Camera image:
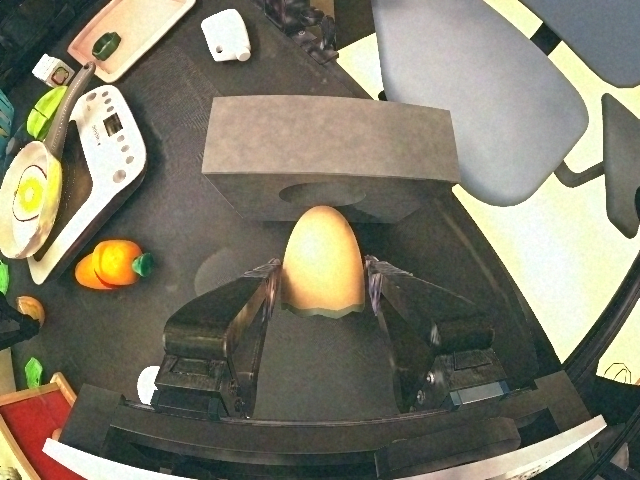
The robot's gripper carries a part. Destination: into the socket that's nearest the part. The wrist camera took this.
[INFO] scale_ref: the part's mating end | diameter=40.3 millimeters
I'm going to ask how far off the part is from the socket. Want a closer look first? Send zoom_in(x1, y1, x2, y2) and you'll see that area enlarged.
zoom_in(230, 140, 410, 320)
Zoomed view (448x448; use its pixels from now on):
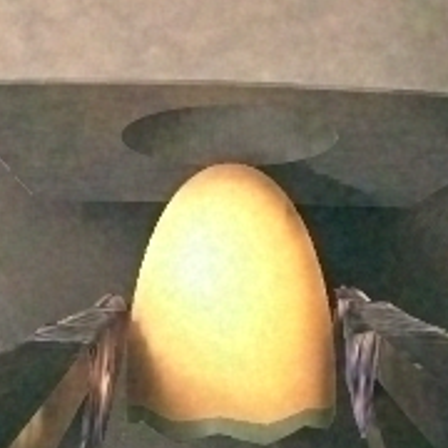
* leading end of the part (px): (230, 163)
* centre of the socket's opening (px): (229, 140)
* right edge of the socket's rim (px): (336, 141)
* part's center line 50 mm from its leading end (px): (230, 409)
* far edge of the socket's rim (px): (229, 166)
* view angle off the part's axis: 85 degrees
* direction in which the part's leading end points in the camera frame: [0.00, -1.00, -0.03]
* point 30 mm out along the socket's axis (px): (228, 293)
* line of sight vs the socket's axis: 74 degrees
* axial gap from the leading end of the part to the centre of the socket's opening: 3.5 mm
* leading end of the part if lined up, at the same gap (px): (229, 157)
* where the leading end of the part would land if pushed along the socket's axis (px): (230, 147)
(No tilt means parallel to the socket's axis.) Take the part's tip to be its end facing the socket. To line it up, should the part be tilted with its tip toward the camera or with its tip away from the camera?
Tilt it 10° with its tip away from the camera.
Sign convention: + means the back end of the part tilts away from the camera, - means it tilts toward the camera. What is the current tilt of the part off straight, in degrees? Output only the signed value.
+10
